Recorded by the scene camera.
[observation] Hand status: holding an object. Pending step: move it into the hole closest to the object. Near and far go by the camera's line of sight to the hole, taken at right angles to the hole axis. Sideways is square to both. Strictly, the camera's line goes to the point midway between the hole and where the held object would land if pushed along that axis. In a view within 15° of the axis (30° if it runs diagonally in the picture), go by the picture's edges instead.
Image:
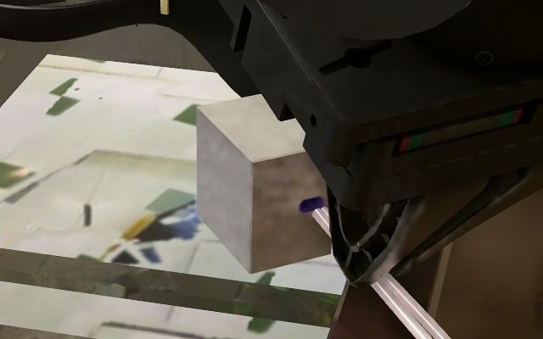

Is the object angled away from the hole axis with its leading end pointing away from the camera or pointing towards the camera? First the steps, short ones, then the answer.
Leading end at (320,212)
50 mm back along its center line: (419,322)
If it were straight, that would be at (414,304)
The difference has a component of 17.0 px away from the camera
At about 2.77 px/mm, that's 17.0 / 2.77 = 6.1 mm
Its back end leans asin(6.1 / 50) = 7° that way, so its leading end points towards the camera
Answer: Towards

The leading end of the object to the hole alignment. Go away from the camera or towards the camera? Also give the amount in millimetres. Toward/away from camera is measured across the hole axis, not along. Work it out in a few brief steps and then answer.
Leading end at (320,212), hole at (311,204)
Gap along the axis ≈ 0.8 mm
Pushed straight in, it lands at (318,210)
Its miss has a component of 9.4 px away from the camera
Scale that way ≈ 2.74 px/mm
Offset = 9.4 / 2.74 = 3.4 mm
Answer: 3.4 mm towards

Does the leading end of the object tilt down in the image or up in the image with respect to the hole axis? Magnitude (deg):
3 degrees up

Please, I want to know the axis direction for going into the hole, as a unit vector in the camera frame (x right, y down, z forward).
[-0.45, -0.44, 0.78]

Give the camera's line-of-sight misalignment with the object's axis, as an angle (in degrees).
48

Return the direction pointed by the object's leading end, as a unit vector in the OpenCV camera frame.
[-0.48, -0.54, 0.70]
